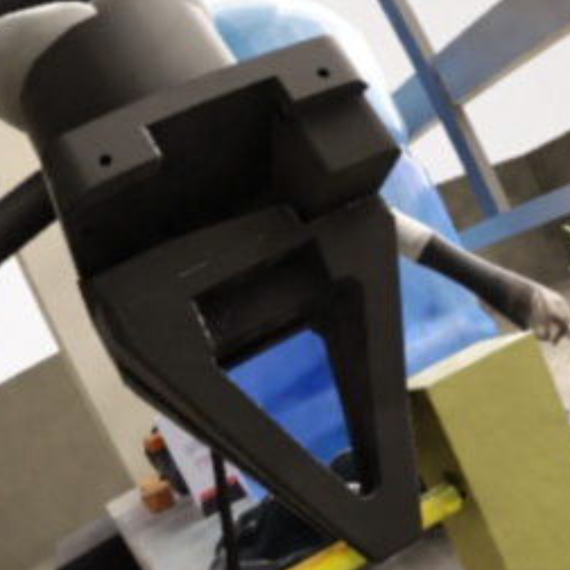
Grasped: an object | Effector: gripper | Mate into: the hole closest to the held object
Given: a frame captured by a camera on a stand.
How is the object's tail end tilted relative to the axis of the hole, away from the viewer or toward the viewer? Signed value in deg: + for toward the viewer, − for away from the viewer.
0
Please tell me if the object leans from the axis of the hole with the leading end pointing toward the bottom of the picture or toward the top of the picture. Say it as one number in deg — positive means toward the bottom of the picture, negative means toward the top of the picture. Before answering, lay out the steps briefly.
Leading end at x=454, y=494
30 mm back along its center line: x=350, y=552
If it were straight, that would be at x=352, y=555
The difference has a component of 2.7 px toward the top of the picture
At about 4.23 px/mm, that's 2.7 / 4.23 = 0.6 mm
Its tail end leans asin(0.6 / 30) = 1° that way, so its leading end points toward the bottom of the picture
Final answer: 1
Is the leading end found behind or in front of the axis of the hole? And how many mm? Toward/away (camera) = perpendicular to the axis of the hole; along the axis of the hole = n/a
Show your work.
Leading end at x=454, y=494, hole at x=455, y=485
Gap along the axis ≈ 2.0 mm
Pushed straight in, it lands at x=460, y=490
Its miss has a component of 2.0 px toward the viewer
Scale that way ≈ 1.49 px/mm
Offset = 2.0 / 1.49 = 1.3 mm
Final answer: 1.3 mm in front
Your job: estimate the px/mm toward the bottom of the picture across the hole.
4.0
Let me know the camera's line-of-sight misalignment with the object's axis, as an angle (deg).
69
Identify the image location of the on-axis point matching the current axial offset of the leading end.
x=448, y=488
